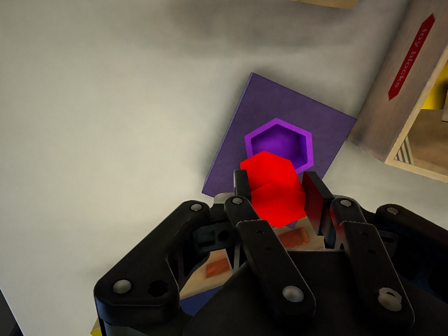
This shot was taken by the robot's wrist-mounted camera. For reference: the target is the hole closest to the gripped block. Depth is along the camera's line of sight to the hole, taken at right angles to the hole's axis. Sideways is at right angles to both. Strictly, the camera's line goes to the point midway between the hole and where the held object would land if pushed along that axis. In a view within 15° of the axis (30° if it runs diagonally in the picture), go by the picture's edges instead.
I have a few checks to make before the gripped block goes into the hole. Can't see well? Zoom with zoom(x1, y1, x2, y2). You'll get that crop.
zoom(210, 70, 360, 220)
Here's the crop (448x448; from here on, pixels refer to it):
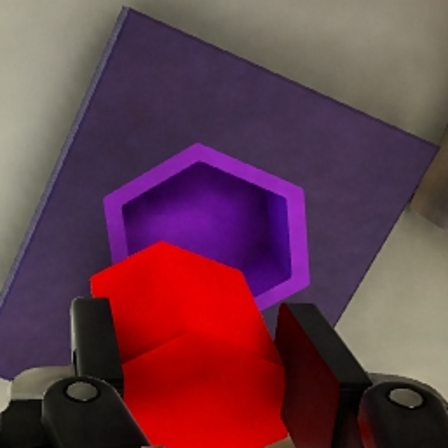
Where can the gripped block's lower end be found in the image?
(169, 305)
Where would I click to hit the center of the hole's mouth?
(207, 242)
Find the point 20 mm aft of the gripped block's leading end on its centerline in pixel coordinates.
(182, 351)
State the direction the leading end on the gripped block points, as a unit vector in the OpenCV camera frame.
[-0.01, -0.50, 0.87]
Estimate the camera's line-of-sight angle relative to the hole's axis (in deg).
18.7°
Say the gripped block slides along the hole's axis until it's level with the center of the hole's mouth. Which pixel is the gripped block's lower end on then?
(163, 284)
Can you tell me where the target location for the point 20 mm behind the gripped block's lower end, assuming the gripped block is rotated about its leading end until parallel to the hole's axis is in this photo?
(180, 337)
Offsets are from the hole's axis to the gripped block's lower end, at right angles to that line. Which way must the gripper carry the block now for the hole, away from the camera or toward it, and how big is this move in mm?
Toward the camera, 6.0 mm.
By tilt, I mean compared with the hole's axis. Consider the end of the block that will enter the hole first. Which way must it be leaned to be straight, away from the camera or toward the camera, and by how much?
Away from the camera, 10.1°
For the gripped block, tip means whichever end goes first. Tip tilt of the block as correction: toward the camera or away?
As correction, the tip should be tilted 10.1° away from the camera.
